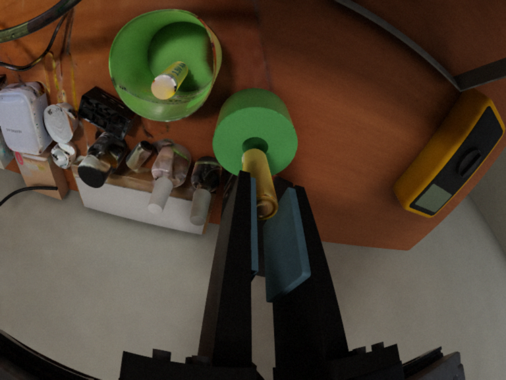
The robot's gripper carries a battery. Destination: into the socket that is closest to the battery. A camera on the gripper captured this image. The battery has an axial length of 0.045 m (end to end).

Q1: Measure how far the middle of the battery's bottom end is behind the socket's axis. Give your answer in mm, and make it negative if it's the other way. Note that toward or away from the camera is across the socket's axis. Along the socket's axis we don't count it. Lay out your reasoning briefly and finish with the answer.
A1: Leading end at (254, 158), socket at (255, 147)
Gap along the axis ≈ 17.6 mm
Pushed straight in, it lands at (253, 142)
Its miss has a component of 5.0 px toward the viewer
Scale that way ≈ 1.3 px/mm
Offset = 5.0 / 1.3 = 3.8 mm
So: -3.8

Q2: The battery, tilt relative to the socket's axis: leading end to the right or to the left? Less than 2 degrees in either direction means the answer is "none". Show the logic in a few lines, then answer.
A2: Leading end at (254, 158)
30 mm back along its center line: (258, 188)
If it were straight, that would be at (255, 194)
The difference has a component of 3.4 px to the right
At about 2.12 px/mm, that's 3.4 / 2.12 = 1.6 mm
Its back end leans asin(1.6 / 30) = 3° that way, so its leading end points to the left
So: left

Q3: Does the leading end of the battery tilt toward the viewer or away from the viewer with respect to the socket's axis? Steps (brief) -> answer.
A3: If it were straight, the battery would be seen about 36° from end-on
It's seen about 28° from end-on
Its back end leans 36 - 28 = 8° toward the viewer, so its leading end points away from the viewer
So: away
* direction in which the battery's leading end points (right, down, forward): [-0.06, -0.58, 0.81]
